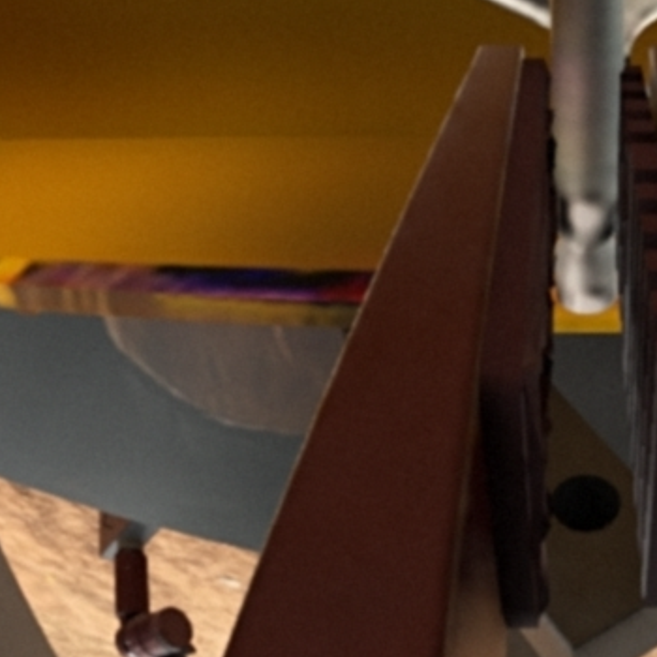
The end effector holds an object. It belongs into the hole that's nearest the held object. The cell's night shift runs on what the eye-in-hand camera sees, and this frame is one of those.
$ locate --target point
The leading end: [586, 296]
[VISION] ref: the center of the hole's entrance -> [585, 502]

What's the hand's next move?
Tilt the object's rear end 3° toward the camera, pivoting on its leading end. Shift the object 0.49 cm away from the camera. Then guide it straight in.
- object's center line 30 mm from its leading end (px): [588, 16]
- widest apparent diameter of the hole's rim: 70 px
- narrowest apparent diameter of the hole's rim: 57 px
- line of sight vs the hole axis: 34°
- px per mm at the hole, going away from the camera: 5.7
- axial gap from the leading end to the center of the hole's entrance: 4.50 cm
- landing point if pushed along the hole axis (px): [586, 531]
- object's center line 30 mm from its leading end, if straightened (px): [588, 25]
